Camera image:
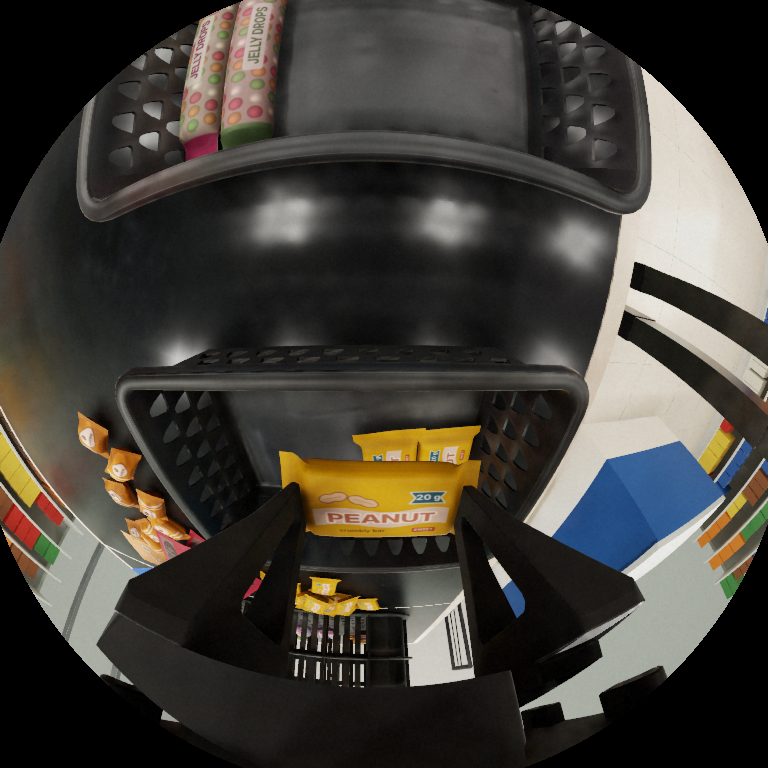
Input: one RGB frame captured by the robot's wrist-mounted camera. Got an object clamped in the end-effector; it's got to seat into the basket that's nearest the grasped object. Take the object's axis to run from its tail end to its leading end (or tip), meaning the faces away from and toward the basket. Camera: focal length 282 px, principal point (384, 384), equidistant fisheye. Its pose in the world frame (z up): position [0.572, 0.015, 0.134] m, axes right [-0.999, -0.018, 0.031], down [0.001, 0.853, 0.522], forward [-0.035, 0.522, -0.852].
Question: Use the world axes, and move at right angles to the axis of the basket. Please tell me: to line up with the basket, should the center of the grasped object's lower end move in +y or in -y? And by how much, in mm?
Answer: +y, 26.7 mm
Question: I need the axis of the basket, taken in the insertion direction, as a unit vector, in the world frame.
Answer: [0.00, 0.00, -1.00]
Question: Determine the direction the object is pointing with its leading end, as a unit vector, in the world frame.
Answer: [-0.02, 0.17, -0.99]
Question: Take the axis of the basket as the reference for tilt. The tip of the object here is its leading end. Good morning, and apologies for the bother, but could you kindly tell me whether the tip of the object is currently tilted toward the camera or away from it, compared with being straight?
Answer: Away
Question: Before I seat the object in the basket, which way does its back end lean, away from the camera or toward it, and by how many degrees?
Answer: Toward the camera, by 10 degrees.
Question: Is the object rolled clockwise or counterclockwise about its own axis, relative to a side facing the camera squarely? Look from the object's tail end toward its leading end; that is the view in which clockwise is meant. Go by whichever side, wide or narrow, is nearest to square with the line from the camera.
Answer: Clockwise
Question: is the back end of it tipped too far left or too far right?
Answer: left
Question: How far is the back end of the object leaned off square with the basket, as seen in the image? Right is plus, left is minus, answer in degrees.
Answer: -2°
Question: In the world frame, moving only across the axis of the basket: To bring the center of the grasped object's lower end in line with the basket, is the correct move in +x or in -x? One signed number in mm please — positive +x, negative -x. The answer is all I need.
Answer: 17.6
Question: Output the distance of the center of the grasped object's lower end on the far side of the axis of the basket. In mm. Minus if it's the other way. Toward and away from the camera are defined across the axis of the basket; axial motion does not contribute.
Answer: -27.7
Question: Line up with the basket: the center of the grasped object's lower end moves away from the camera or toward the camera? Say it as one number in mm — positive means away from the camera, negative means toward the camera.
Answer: 27.7
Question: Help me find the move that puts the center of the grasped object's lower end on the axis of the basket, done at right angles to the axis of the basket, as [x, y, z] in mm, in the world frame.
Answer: [17.6, 26.7, 0.0]
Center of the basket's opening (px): (342, 518)
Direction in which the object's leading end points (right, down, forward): [-0.01, -0.37, 0.93]
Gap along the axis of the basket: 3.2 mm
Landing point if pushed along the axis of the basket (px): (380, 484)
